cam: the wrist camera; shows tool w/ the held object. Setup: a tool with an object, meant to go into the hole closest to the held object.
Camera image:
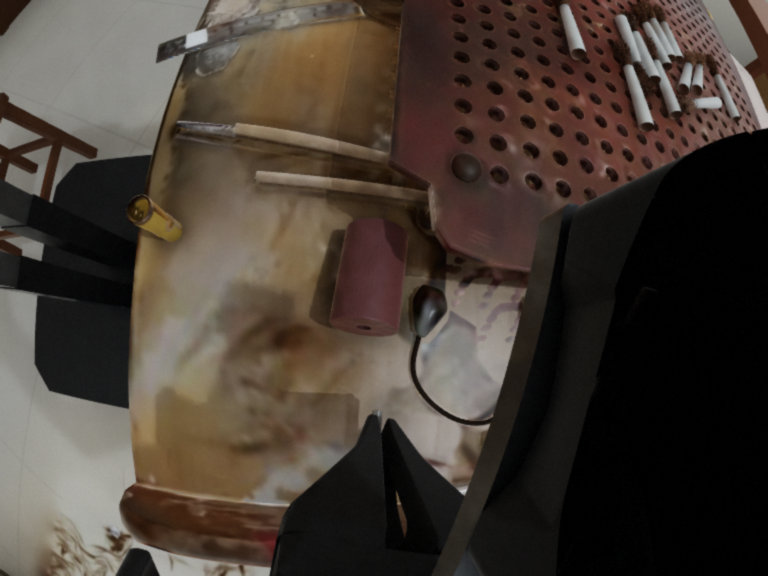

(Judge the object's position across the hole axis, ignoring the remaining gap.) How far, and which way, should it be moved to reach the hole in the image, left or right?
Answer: 9.7 mm left
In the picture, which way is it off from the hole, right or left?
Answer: right
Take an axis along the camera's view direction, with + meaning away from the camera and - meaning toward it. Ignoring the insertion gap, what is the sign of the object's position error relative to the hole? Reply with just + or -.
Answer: +
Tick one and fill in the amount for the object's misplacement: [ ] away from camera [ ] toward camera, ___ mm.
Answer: Away from camera, 7.2 mm
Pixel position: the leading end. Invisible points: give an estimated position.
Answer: [377, 410]
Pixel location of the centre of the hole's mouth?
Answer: [363, 327]
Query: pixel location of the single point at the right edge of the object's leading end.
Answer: [382, 411]
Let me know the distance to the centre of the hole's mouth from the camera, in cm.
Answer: 14.7 cm
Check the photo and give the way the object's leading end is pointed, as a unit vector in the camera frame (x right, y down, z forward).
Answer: [0.09, -0.95, 0.31]
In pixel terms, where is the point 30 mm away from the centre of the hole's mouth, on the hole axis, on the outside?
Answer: [353, 402]
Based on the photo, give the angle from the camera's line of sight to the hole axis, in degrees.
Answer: 76
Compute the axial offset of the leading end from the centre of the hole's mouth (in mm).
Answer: 31.9
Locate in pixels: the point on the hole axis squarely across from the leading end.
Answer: [352, 406]
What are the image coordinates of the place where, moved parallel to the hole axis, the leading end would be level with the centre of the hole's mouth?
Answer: [386, 334]
